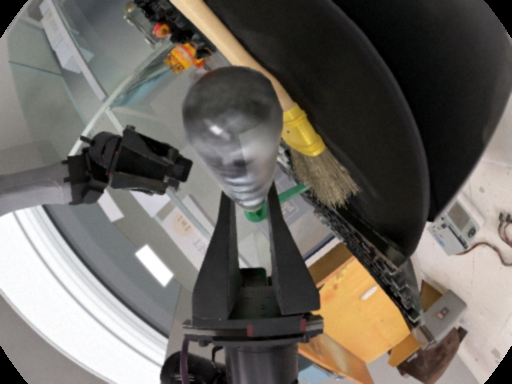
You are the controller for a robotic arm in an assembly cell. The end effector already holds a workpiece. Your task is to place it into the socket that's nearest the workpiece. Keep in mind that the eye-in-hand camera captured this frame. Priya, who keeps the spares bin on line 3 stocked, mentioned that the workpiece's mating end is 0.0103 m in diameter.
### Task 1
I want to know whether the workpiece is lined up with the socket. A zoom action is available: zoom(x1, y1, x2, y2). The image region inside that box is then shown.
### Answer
zoom(200, 170, 300, 270)
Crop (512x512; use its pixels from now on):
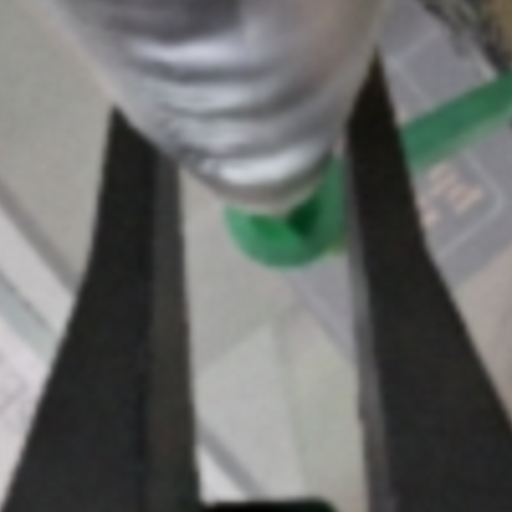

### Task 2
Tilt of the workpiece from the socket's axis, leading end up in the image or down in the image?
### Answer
Down

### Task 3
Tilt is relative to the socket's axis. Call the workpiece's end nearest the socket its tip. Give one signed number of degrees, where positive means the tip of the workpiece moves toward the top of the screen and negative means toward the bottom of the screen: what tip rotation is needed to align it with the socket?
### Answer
9

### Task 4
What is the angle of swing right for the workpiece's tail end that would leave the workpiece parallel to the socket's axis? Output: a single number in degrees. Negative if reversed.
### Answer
-11

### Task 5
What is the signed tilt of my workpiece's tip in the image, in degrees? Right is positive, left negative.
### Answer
-11°

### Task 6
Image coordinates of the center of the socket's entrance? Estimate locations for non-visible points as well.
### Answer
[283, 208]

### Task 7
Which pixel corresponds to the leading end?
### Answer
[278, 208]

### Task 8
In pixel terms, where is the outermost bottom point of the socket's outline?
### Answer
[283, 245]

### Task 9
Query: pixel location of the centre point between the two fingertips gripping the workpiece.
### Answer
[256, 51]

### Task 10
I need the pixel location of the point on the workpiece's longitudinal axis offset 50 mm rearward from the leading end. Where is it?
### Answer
[264, 148]

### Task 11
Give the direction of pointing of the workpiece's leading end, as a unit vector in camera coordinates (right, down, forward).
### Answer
[0.03, 0.25, 0.97]

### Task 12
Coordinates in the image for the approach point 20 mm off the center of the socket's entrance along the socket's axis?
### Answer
[256, 207]

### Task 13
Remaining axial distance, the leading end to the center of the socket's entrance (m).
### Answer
Can't tell exactly from nearly end-on: roughly 0.0000 to 0.0070 m. A side view would settle it.

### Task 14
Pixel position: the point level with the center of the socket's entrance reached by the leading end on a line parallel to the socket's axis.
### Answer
[284, 208]
